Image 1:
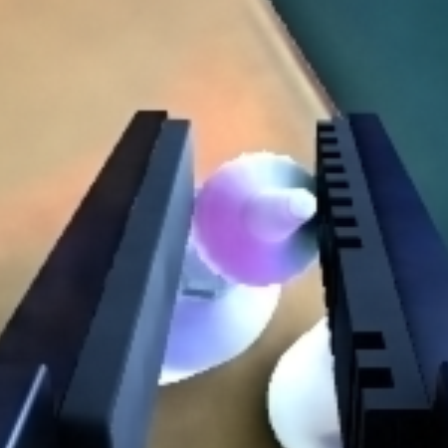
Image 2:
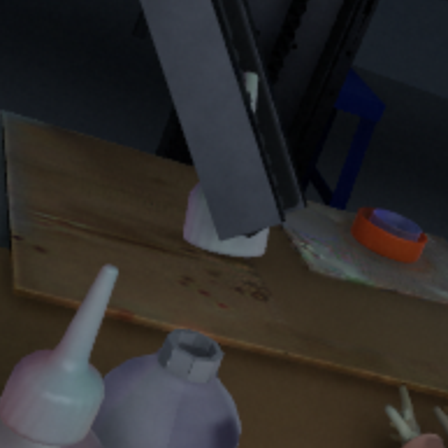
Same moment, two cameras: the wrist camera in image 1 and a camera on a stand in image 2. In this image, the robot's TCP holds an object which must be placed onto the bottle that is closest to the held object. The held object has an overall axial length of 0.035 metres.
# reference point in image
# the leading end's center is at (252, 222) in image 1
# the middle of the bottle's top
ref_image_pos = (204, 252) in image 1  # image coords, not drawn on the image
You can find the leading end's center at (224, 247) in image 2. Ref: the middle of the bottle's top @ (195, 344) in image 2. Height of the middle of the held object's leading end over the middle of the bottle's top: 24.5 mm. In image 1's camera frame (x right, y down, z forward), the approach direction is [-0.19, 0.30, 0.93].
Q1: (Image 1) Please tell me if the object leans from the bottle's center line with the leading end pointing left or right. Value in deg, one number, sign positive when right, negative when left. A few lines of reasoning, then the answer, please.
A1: Leading end at (252, 222)
30 mm back along its center line: (288, 206)
If it were straight, that would be at (291, 140)
The difference has a component of 1.4 px left
At about 10.34 px/mm, that's 1.4 / 10.34 = 0.1 mm
Its upper end leans asin(0.1 / 30) = 0° that way
So: 0

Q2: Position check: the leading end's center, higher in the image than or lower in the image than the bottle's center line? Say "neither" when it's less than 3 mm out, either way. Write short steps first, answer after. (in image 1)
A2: Leading end at (252, 222), bottle at (204, 252)
Gap along the axis ≈ 24.5 mm
Pushed straight on, it lands at (233, 263)
Its miss has a component of 9.3 px down in the image
Scale that way ≈ 6.1 px/mm
Offset = 9.3 / 6.1 = 1.5 mm
So: neither

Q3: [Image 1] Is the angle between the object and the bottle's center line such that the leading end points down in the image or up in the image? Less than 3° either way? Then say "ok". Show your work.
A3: Leading end at (252, 222)
30 mm back along its center line: (288, 206)
If it were straight, that would be at (291, 140)
The difference has a component of 64.5 px down in the image
At about 9.89 px/mm, that's 64.5 / 9.89 = 6.5 mm
Its upper end leans asin(6.5 / 30) = 13° that way, so its leading end points up in the image
So: Up
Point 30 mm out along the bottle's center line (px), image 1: (221, 197)
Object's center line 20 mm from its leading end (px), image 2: (239, 149)
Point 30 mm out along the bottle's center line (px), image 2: (247, 221)
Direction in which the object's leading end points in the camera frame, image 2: [-0.18, 0.92, 0.36]
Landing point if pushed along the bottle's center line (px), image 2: (182, 348)

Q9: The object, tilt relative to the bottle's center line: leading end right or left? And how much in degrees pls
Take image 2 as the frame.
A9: 12° right
